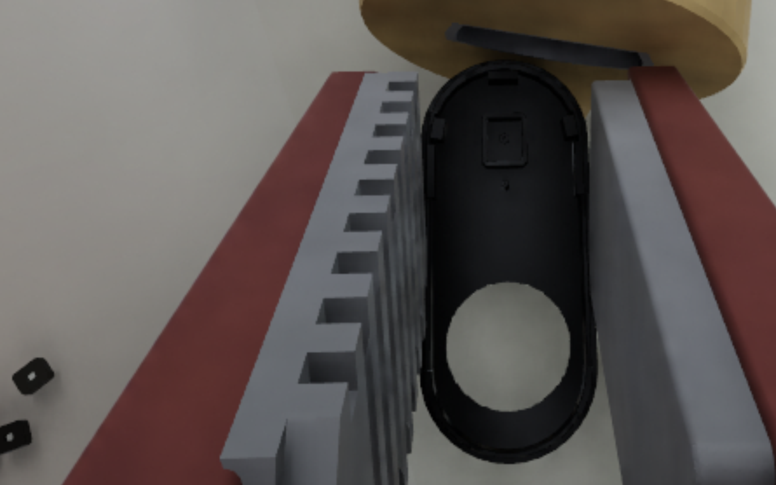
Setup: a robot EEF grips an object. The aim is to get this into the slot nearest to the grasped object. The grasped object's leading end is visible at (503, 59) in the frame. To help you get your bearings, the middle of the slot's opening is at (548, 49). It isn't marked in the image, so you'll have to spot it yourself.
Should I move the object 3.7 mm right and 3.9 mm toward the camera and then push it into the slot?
No. Tilt the object's back end 10° left and 3° toward the camera, pivoting on its leading end. Then make that move, and slide it straight in.

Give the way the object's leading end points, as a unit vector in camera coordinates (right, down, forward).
[-0.02, -0.97, 0.26]

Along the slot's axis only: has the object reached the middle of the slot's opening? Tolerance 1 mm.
yes

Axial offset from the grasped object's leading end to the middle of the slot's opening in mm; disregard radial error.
0.2 mm

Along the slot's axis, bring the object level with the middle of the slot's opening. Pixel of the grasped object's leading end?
(503, 57)

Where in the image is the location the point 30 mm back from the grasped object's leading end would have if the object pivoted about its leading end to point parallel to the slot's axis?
(439, 423)

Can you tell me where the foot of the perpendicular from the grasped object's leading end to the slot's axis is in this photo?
(548, 51)
